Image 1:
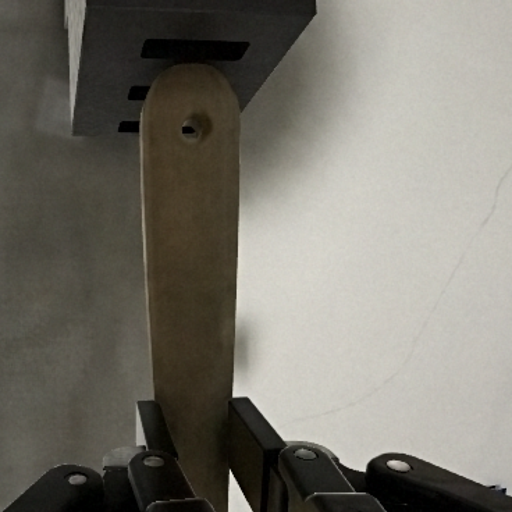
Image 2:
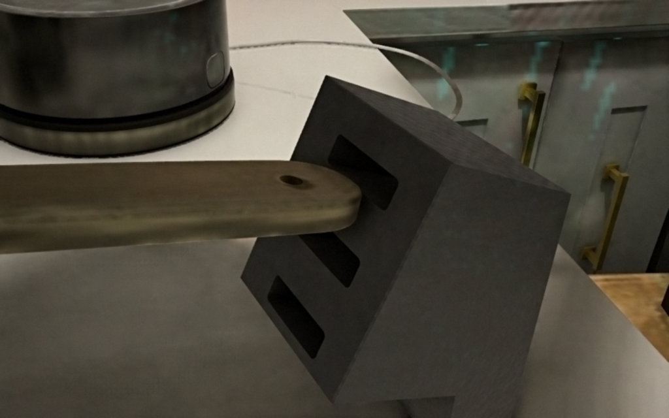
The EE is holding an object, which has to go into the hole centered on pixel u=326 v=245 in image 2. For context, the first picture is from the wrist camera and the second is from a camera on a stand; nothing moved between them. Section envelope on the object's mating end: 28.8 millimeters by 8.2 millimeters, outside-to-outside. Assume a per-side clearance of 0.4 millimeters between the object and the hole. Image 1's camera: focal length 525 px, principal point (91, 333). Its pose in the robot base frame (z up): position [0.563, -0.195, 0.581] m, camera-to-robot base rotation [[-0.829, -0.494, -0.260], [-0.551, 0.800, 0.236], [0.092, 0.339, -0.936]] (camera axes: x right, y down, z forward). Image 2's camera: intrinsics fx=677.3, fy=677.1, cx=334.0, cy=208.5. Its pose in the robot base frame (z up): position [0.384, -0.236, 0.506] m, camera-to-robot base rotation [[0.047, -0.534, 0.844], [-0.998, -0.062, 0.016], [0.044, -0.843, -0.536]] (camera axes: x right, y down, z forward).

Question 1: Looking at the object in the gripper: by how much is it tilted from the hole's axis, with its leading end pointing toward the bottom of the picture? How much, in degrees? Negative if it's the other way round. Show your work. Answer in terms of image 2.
Leading end at (348, 192)
50 mm back along its center line: (167, 201)
If it were straight, that would be at (175, 159)
The difference has a component of 42.4 px toward the bottom of the picture
At about 4.54 px/mm, that's 42.4 / 4.54 = 9.3 mm
Its back end leans asin(9.3 / 50) = 11° that way, so its leading end points toward the top of the picture
=> -11
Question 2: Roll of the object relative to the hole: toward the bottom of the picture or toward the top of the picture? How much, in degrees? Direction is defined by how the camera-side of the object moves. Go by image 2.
up, 4 degrees
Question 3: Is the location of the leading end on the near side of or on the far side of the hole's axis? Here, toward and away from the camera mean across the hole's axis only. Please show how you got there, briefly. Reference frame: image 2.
Image 2: leading end at (348, 192), hole at (326, 245)
Image 1: leading end at (188, 66), hole at (174, 94)
Let g be the gap along the axis, d the offset away from image 2's camera, and s the offset downward in image 2
s ≈ -15.1 mm
In image 2 it looks -4.2 mm out along the axis: 0.78 g + 0.62 d + 0.03 s = -4.2
In image 1 it looks 4.6 mm across the axis (right is positive): -0.99 d + 0.16 s = 4.6
Solving: g = 0.8 mm, d = -7.1 mm
=> near side
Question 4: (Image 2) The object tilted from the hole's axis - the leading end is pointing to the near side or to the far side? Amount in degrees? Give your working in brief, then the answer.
If it were straight, the object would be seen about 50° from end-on
It's seen about 54° from end-on
Its back end leans 54 - 50 = 4° to the far side, so its leading end points to the near side
=> near side, 4 degrees
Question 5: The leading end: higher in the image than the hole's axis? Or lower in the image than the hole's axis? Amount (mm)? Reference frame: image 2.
higher, 15.1 mm
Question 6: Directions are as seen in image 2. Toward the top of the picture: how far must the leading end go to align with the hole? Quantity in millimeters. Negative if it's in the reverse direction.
-15.1
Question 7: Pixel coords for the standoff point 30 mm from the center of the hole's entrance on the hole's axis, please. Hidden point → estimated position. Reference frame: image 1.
(177, 184)
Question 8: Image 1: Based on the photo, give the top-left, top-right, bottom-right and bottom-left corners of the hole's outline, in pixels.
(131, 85), (223, 87), (214, 102), (126, 100)
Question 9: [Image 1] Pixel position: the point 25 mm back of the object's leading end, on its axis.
(189, 155)
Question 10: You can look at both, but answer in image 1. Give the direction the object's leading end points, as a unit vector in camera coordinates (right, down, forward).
[-0.03, -0.99, -0.12]
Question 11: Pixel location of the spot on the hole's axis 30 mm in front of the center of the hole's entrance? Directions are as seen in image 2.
(231, 234)
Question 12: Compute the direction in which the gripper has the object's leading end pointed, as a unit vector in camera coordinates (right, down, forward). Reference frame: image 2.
[0.82, -0.05, 0.57]
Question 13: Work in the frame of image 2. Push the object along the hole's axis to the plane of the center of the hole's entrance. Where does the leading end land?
(351, 192)
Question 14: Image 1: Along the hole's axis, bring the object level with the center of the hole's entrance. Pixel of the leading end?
(188, 63)
